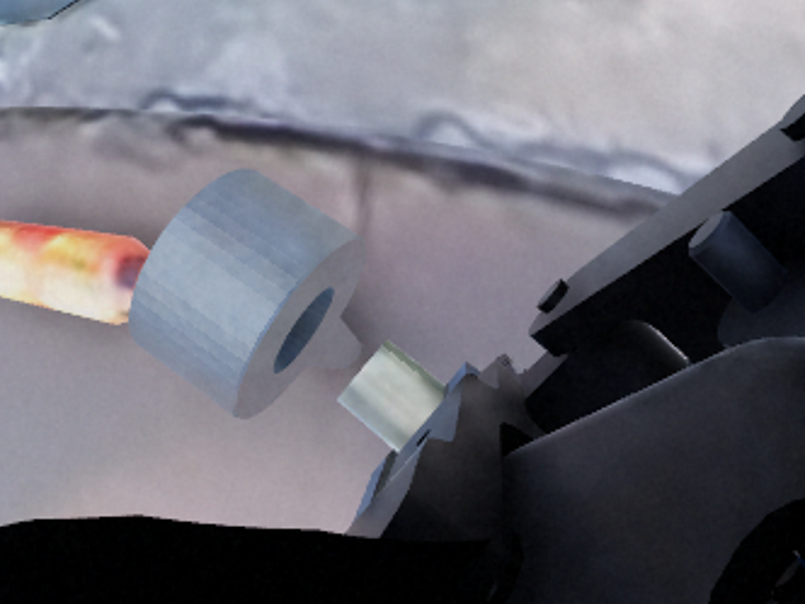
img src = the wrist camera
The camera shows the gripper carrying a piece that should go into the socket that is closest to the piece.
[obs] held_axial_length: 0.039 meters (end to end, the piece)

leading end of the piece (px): (361, 369)
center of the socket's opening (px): (303, 330)
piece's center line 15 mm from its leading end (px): (418, 416)
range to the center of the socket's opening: 14.5 cm
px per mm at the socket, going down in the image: 4.9
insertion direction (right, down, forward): [-0.82, -0.57, 0.04]
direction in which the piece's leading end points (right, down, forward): [-0.76, -0.64, -0.10]
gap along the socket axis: 14 mm
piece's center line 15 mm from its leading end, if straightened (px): (422, 411)
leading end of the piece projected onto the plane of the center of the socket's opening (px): (306, 330)
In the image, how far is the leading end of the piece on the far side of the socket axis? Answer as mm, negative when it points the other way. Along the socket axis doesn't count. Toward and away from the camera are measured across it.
2
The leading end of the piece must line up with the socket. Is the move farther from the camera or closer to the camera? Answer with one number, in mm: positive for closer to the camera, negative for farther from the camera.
2
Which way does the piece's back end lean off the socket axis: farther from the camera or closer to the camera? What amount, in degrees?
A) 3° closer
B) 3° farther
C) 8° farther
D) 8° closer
C
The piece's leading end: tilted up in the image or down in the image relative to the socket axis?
up
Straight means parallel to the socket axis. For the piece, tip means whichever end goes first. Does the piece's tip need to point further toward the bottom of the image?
Yes
